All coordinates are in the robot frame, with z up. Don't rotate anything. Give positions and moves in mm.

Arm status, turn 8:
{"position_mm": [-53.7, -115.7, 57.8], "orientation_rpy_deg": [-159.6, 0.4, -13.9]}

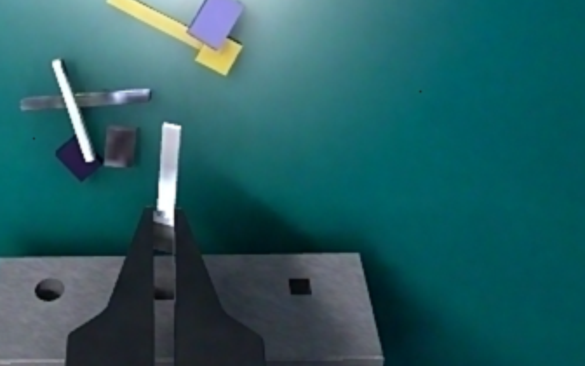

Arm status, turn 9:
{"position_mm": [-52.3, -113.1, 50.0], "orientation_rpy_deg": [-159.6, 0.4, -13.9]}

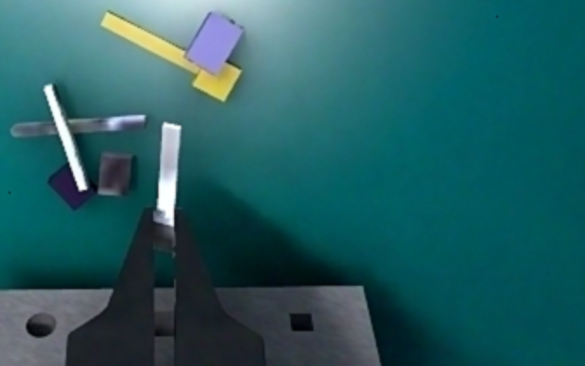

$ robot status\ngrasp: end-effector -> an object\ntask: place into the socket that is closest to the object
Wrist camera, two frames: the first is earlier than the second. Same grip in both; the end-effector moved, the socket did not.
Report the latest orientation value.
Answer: [-159.6, 0.4, -13.9]
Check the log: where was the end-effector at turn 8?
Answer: [-53.7, -115.7, 57.8]
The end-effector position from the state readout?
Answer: [-52.3, -113.1, 50.0]
